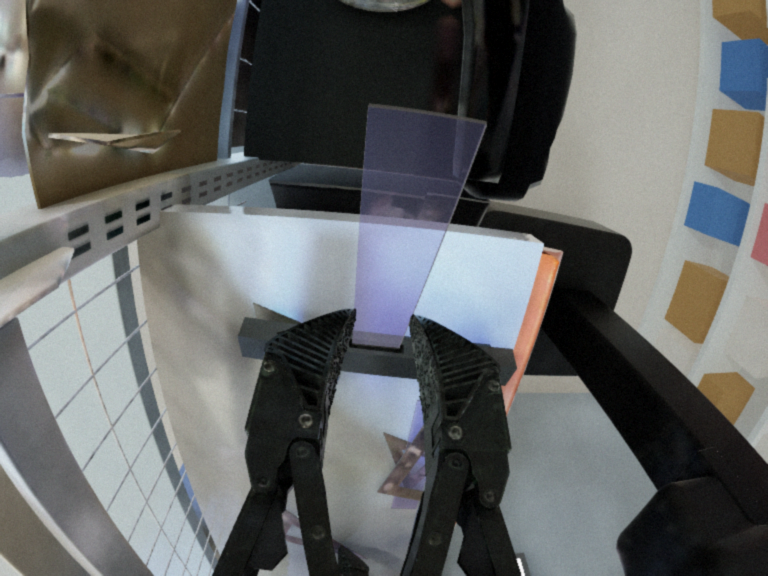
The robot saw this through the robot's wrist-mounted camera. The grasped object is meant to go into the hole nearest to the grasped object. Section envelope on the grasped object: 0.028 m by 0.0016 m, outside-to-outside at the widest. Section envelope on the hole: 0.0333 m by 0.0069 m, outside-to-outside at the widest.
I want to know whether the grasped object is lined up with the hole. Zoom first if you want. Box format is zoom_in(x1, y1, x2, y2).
zoom_in(270, 190, 490, 410)
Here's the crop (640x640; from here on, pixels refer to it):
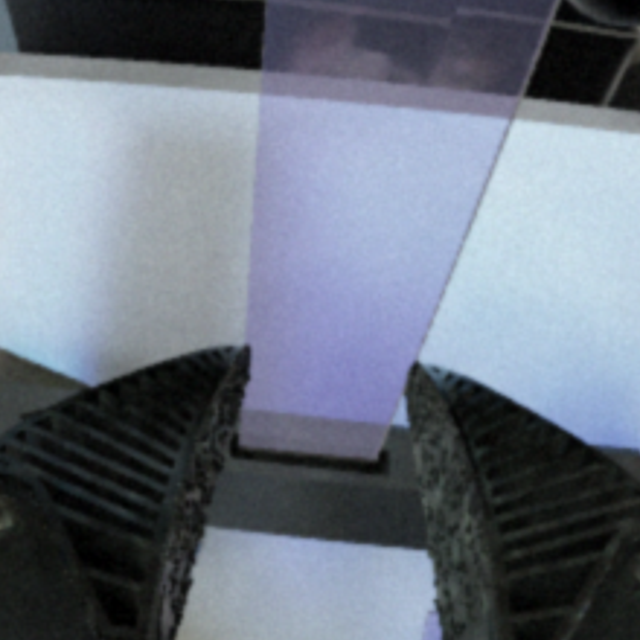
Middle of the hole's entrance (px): [309, 454]
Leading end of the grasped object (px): [307, 452]
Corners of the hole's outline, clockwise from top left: [231, 431], [388, 450], [388, 476], [228, 457]
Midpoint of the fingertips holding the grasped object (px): [332, 337]
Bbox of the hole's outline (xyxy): [228, 431, 388, 476]
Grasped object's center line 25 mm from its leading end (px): [317, 408]
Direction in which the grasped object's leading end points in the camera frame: [-0.10, 0.47, 0.88]
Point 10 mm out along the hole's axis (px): [315, 423]
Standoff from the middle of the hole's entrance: 2 mm
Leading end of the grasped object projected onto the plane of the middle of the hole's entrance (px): [306, 459]
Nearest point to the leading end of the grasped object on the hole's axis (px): [311, 446]

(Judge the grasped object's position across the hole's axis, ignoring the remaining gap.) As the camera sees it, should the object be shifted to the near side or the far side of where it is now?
the far side

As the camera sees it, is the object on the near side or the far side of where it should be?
the near side

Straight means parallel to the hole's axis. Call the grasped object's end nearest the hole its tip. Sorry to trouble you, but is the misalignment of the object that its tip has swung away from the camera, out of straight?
Yes

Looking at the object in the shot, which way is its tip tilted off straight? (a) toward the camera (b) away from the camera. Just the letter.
b
